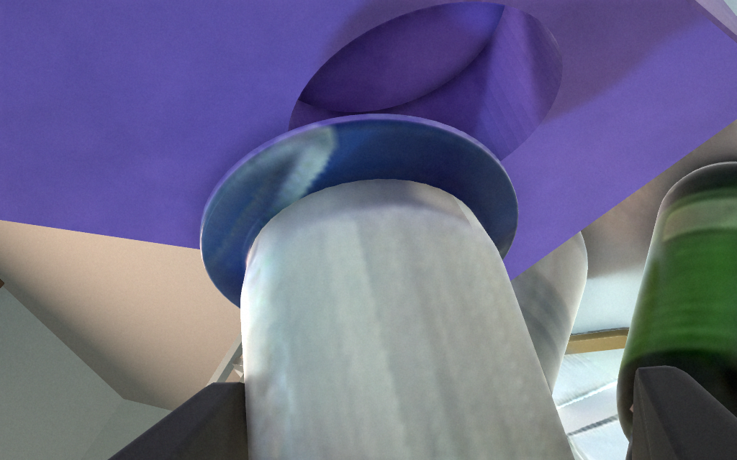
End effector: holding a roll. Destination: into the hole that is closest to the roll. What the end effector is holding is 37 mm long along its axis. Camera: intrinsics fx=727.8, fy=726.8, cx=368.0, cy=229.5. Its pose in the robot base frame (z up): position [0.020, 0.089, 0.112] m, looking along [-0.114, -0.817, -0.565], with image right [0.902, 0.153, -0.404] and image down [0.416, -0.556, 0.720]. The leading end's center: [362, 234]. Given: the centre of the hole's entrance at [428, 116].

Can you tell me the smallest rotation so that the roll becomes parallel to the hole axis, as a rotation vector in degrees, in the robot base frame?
[6, 8, -5]

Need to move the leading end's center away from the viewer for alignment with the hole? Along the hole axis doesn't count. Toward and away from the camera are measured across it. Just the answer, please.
Yes

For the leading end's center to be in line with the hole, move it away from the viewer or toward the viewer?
Away

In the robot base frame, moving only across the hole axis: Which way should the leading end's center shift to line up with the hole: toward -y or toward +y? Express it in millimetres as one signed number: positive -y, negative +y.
-1.2

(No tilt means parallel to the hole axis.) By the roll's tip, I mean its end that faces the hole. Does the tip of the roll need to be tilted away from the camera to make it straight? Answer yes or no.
no

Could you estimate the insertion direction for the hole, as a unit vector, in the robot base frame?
[-0.66, 0.00, -0.75]

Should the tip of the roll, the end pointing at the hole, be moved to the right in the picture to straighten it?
No

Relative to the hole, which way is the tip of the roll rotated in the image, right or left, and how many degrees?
Right, 5 degrees

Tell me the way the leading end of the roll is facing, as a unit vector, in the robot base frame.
[-0.54, -0.13, -0.83]
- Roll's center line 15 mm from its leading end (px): [392, 368]
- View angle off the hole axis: 54°
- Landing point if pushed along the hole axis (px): [328, 137]
